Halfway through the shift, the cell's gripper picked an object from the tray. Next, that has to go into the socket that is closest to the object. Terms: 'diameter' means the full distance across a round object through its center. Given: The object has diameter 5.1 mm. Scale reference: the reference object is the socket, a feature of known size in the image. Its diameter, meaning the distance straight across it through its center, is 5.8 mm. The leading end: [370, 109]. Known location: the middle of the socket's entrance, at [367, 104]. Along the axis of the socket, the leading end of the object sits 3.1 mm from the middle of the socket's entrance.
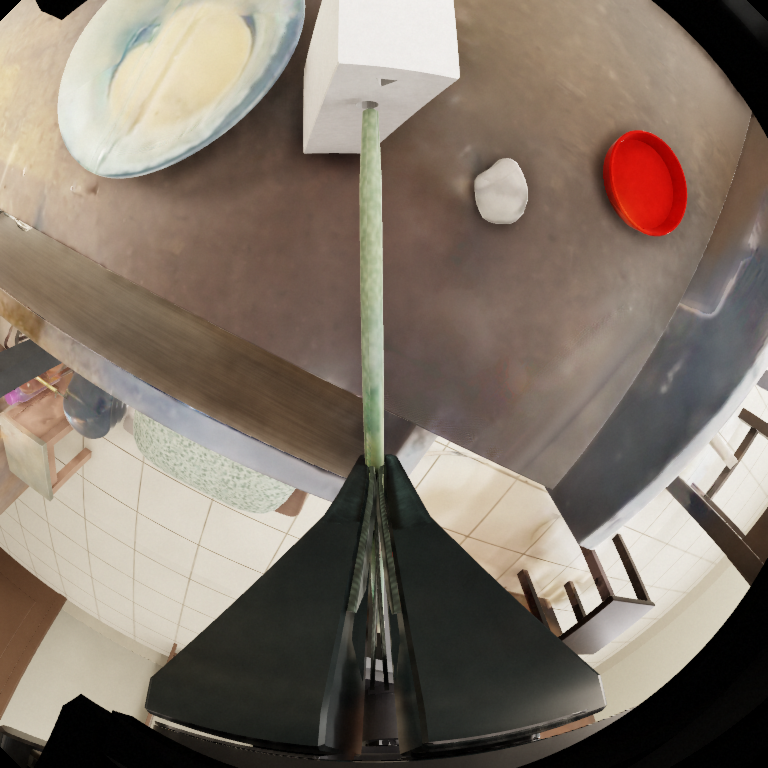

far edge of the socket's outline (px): [367, 108]
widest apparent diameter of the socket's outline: 23 px
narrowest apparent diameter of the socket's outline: 8 px
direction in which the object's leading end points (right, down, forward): [-0.01, -0.97, -0.25]
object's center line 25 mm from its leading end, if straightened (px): [372, 202]
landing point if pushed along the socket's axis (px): [370, 98]
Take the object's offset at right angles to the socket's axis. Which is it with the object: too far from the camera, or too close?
Too close to the camera, 4.6 mm.
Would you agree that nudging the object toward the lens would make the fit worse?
Yes
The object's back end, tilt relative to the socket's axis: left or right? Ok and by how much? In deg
1 degree left
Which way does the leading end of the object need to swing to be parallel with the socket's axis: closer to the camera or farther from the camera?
closer
